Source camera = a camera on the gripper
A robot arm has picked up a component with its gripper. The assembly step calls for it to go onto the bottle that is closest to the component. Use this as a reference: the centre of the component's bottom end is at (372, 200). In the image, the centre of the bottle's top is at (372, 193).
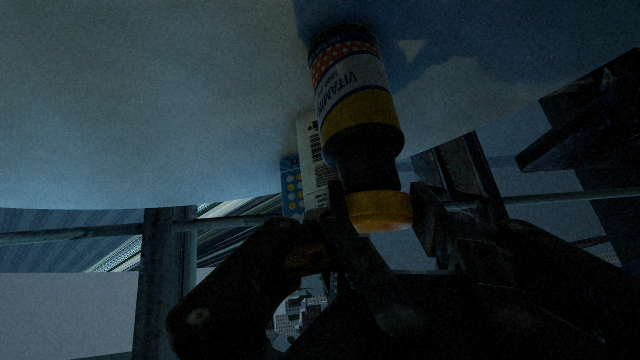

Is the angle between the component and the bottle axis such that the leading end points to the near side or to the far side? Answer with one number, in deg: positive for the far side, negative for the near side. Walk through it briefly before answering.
If it were straight, the component would be seen about 71° from end-on
It's seen about 77° from end-on
Its back end leans 77 - 71 = 6° to the far side, so its leading end points to the near side
Answer: -6
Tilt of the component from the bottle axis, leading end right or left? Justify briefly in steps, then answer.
Leading end at (372, 200)
10 mm back along its center line: (374, 218)
If it were straight, that would be at (376, 217)
The difference has a component of 2.3 px left
At about 1.92 px/mm, that's 2.3 / 1.92 = 1.2 mm
Its back end leans asin(1.2 / 10) = 7° that way, so its leading end points right
Answer: Right
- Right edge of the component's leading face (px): (411, 197)
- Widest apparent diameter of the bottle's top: 59 px
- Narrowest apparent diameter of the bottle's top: 20 px
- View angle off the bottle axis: 70°
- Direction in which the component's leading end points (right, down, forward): [-0.03, -0.96, 0.29]
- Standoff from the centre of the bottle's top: 3.7 mm
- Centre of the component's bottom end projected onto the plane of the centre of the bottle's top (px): (371, 193)
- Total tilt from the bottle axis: 9°
